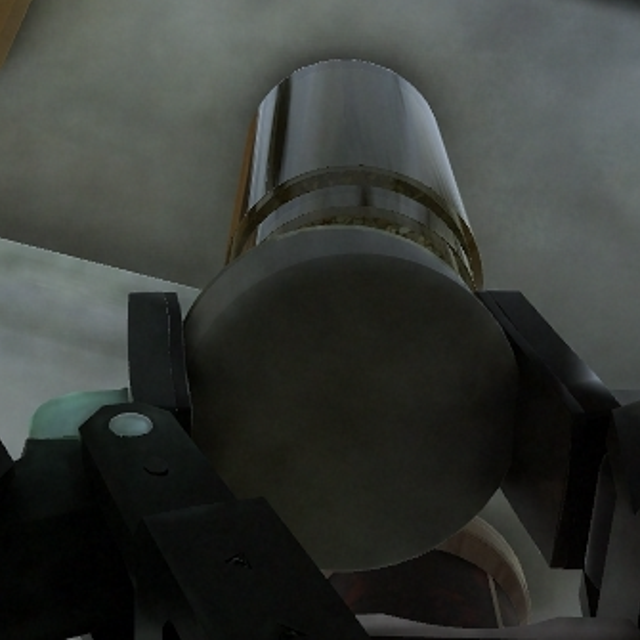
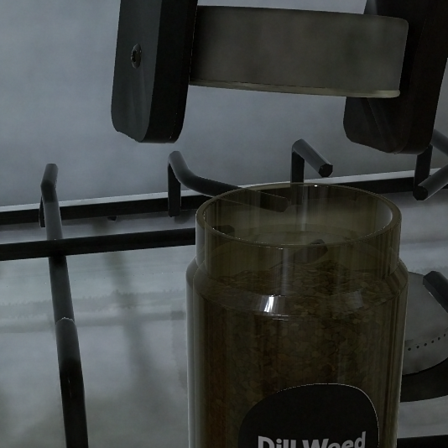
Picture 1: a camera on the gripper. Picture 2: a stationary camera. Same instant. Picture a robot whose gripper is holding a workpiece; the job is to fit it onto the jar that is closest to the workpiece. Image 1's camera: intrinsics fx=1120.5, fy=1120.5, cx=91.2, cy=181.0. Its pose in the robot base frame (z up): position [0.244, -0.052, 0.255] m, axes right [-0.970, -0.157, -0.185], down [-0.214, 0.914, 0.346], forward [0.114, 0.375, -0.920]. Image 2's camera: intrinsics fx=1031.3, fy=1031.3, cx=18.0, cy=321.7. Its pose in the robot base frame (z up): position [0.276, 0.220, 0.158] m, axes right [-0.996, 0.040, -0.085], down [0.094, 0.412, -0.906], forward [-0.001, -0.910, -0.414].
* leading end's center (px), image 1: (330, 378)
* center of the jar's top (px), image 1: (352, 319)
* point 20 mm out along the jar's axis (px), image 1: (356, 382)
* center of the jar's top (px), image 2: (296, 212)
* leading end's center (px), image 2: (273, 87)
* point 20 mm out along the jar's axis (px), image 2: (298, 111)
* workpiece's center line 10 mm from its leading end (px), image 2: (280, 33)
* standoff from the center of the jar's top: 24.4 mm
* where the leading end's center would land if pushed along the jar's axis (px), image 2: (271, 210)
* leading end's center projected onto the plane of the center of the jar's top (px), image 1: (328, 301)

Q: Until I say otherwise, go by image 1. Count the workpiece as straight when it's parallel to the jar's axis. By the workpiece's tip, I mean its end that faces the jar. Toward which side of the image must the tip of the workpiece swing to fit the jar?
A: Right

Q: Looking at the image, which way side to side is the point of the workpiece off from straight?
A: Left

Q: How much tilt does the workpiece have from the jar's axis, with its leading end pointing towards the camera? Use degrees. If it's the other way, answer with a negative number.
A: -6

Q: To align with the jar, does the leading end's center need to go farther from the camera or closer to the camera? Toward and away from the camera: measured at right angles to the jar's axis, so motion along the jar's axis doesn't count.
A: farther

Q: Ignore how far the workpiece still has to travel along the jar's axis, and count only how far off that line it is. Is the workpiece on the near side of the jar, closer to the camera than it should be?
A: Yes

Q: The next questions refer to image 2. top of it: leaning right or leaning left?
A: right

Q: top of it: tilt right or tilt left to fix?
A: left
